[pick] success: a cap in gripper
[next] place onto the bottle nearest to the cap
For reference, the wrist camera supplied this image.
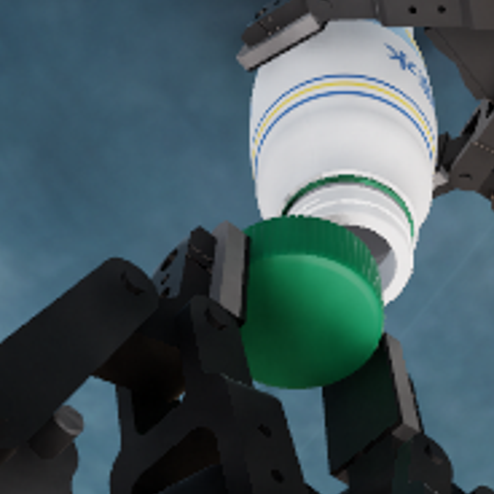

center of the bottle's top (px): (346, 266)
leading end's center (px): (296, 286)
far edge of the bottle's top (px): (344, 317)
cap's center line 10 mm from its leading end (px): (296, 309)
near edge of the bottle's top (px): (348, 210)
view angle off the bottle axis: 35 degrees
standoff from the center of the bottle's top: 12.2 mm
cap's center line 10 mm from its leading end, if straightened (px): (294, 311)
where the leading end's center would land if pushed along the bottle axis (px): (297, 258)
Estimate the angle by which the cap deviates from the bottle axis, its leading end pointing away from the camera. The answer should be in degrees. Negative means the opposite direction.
2
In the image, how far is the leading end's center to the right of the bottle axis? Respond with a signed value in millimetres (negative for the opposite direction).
-12.7
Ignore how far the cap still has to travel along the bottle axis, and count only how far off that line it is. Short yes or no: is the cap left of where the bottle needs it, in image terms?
Yes
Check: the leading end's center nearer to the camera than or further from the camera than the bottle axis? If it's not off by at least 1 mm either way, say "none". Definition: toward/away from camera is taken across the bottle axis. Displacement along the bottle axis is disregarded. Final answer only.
nearer
